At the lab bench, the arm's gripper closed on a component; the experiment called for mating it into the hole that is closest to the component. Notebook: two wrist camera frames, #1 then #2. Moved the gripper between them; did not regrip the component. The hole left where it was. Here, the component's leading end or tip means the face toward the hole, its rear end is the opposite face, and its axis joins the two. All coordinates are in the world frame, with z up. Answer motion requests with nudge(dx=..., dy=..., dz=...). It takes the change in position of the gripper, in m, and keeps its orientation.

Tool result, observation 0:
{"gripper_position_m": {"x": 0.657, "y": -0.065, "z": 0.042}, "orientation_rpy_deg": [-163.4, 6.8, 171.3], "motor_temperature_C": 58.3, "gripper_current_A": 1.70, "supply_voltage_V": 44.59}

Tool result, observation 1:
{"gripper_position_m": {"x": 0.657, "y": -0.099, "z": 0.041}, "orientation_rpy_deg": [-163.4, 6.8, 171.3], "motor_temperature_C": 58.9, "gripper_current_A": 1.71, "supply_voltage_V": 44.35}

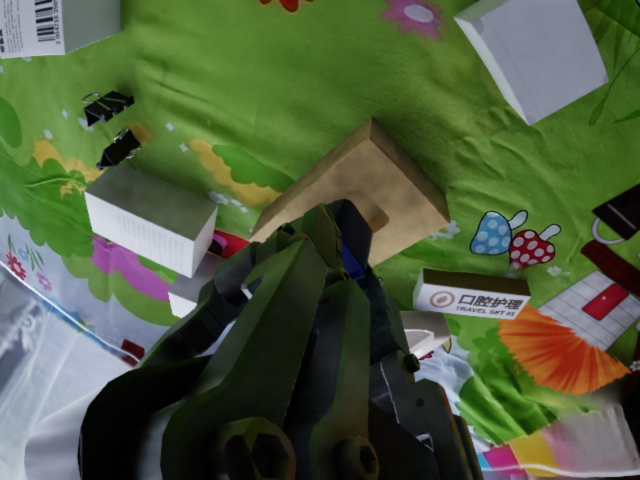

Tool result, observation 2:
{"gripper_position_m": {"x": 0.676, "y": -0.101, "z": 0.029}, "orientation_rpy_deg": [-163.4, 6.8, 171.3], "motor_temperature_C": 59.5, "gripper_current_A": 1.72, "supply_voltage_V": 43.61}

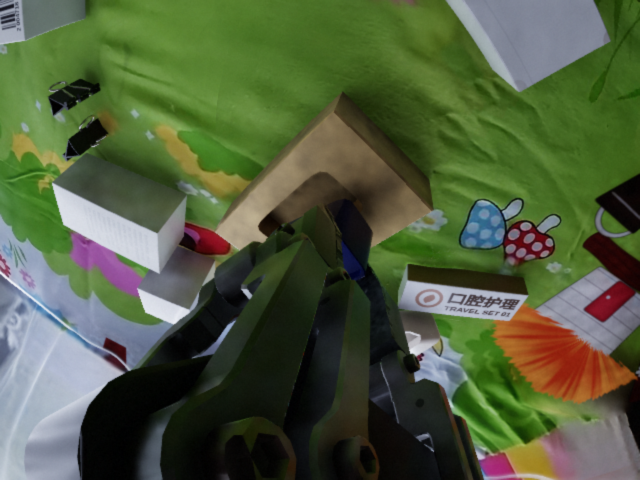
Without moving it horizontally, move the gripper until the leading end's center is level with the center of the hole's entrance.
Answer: nudge(dx=0.000, dy=0.000, dz=-0.003)

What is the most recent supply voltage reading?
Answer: 43.61 V
